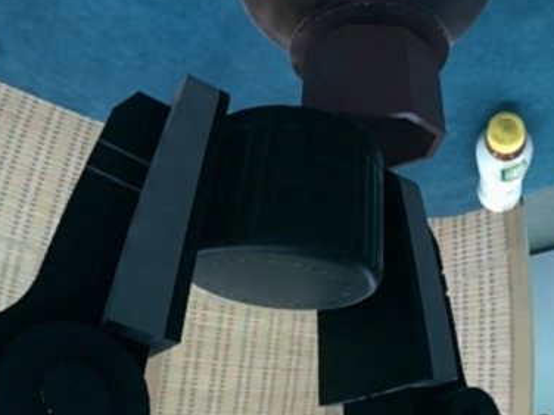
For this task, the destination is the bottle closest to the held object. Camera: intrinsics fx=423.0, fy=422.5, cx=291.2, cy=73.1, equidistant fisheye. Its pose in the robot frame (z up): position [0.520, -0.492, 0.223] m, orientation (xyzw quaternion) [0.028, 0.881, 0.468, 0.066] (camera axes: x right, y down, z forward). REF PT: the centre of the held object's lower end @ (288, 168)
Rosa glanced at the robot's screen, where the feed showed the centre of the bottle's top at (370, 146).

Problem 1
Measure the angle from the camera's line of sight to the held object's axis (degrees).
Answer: 57 degrees
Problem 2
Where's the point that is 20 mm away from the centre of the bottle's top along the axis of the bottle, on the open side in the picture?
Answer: (367, 266)
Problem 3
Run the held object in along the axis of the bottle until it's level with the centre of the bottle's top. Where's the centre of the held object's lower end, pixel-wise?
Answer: (291, 139)
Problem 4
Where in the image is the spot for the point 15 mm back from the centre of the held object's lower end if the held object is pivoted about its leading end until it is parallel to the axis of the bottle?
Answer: (279, 260)
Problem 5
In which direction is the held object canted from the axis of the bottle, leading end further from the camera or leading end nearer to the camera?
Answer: further
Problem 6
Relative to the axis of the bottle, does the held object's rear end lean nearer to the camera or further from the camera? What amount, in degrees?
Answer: nearer, 12 degrees
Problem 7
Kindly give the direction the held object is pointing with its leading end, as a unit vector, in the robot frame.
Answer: [0.01, 0.21, -0.98]
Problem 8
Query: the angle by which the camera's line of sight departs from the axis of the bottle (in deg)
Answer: 66 degrees
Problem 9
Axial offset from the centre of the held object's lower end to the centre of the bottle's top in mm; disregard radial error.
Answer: 5.0 mm
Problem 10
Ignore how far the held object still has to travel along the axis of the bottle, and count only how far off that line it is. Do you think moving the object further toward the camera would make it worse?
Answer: Yes
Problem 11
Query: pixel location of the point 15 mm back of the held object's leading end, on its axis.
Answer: (277, 255)
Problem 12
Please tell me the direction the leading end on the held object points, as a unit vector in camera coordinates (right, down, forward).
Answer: [0.10, -0.70, 0.71]
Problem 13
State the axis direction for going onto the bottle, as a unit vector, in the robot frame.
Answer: [0.00, 0.00, -1.00]
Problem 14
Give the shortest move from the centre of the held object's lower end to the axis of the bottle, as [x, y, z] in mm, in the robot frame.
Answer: [-13.1, 1.8, 0.0]
